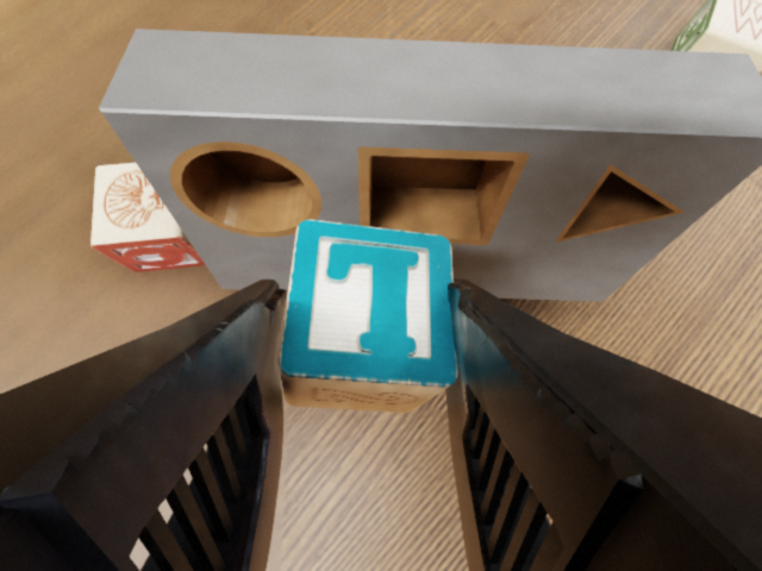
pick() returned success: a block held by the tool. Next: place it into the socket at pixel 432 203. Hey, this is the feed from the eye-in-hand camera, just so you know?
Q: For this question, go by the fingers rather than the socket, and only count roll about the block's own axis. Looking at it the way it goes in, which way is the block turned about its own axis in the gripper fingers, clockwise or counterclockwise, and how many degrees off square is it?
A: 9° clockwise
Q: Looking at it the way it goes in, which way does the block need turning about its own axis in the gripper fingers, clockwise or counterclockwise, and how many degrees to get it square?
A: 9° counterclockwise
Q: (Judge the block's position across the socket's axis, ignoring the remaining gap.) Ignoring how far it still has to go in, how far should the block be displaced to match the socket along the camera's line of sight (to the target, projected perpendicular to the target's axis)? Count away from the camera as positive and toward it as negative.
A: +3.4 mm
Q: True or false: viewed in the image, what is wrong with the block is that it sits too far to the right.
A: False
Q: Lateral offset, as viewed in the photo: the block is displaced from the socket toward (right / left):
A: Left
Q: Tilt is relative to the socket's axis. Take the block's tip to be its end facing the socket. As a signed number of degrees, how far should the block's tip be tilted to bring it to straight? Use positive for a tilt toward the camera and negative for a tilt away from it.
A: -2°
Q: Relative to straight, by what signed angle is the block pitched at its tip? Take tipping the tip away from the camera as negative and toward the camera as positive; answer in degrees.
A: +2°
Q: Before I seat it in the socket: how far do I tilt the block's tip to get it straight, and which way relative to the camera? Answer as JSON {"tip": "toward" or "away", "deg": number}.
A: {"tip": "away", "deg": 2}
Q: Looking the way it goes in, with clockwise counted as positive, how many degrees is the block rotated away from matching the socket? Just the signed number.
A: +8
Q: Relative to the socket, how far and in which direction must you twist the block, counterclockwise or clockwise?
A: Twist it 8° counterclockwise.
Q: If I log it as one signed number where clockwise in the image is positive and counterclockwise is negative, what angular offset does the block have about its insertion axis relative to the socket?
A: 8°
